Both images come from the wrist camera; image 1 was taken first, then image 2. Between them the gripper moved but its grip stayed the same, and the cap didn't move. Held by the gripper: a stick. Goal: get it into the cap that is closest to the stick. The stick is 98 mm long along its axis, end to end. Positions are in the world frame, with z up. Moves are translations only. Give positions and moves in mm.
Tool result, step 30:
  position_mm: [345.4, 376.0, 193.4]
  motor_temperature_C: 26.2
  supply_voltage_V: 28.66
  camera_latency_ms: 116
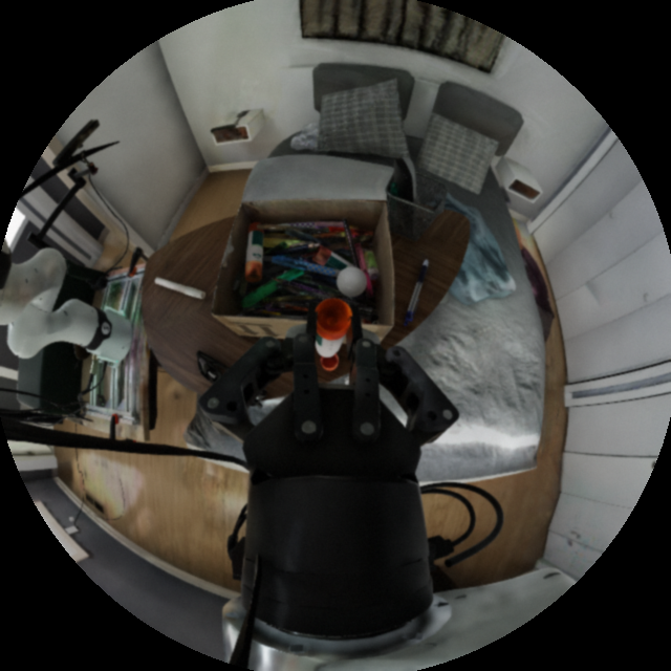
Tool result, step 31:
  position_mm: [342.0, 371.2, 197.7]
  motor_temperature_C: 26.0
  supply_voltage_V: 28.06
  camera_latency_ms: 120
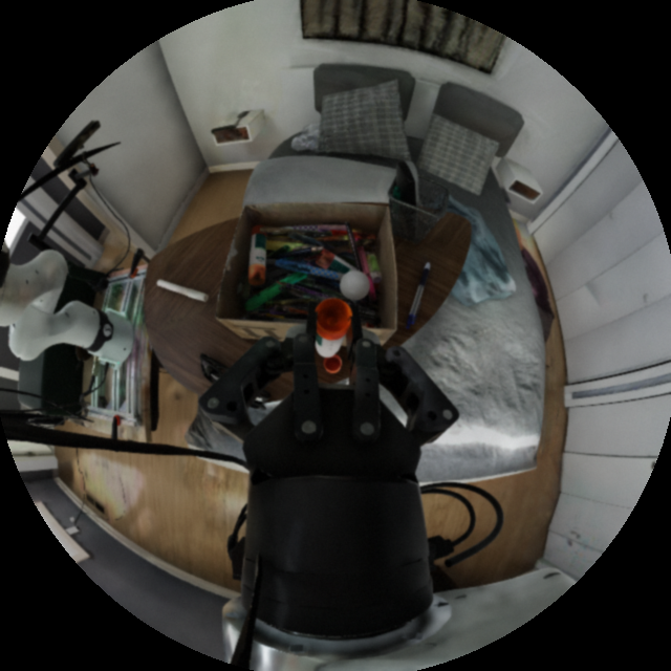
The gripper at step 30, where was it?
[345.4, 376.0, 193.4]
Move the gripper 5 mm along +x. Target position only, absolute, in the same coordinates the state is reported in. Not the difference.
[347.0, 371.2, 197.7]
